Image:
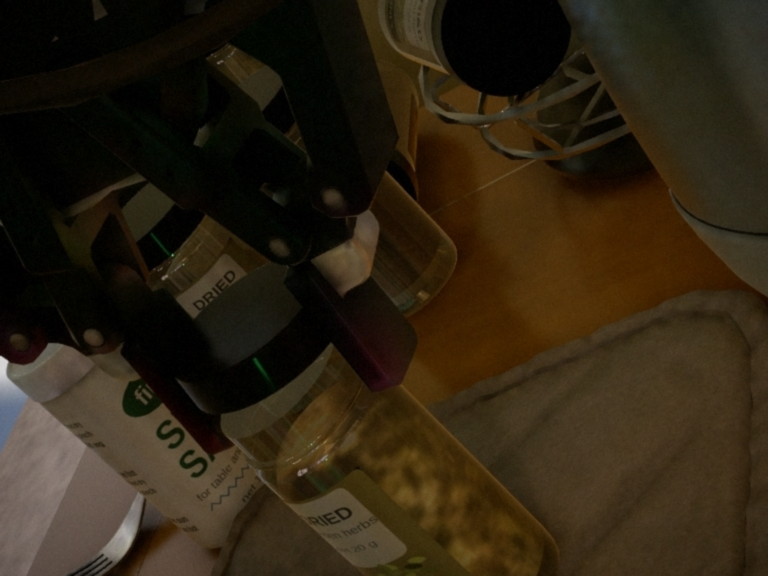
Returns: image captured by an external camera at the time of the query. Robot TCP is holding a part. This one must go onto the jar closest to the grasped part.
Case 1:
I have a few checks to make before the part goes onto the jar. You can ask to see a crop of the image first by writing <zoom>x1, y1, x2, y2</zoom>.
<zoom>150, 200, 420, 470</zoom>
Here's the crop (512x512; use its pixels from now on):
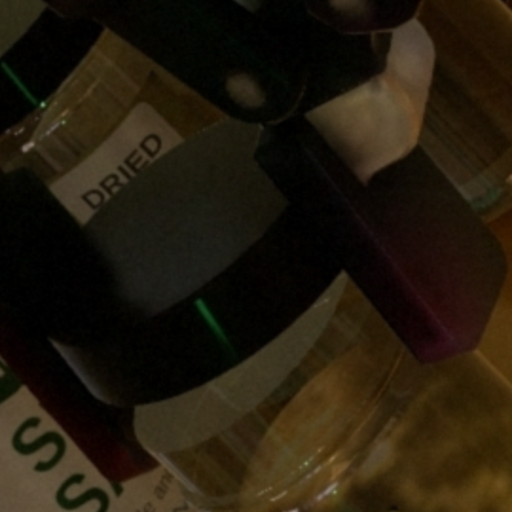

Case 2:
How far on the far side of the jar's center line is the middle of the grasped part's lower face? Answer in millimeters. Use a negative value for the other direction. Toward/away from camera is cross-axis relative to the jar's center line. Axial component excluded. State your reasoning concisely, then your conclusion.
Leading end at [229, 282], jar at [240, 338]
Gap along the axis ≈ 5.5 mm
Pushed straight on, it lands at [258, 310]
Its miss has a component of 6.1 px to the far side
Scale that way ≈ 3.23 px/mm
Offset = 6.1 / 3.23 = 1.9 mm
Answer: 1.9

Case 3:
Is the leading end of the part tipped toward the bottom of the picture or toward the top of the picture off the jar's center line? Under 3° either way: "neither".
Down

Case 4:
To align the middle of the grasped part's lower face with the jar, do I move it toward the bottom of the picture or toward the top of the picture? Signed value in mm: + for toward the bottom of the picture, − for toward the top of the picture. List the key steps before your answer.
Leading end at [229, 282], jar at [240, 338]
Gap along the axis ≈ 5.5 mm
Pushed straight on, it lands at [258, 310]
Its miss has a component of 33.1 px toward the top of the picture
Scale that way ≈ 8.08 px/mm
Offset = 33.1 / 8.08 = 4.1 mm
Answer: 4.1

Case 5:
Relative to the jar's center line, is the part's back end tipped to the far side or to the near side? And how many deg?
Near side, 1°
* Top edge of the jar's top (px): [340, 234]
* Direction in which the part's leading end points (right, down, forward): [0.54, 0.73, 0.42]
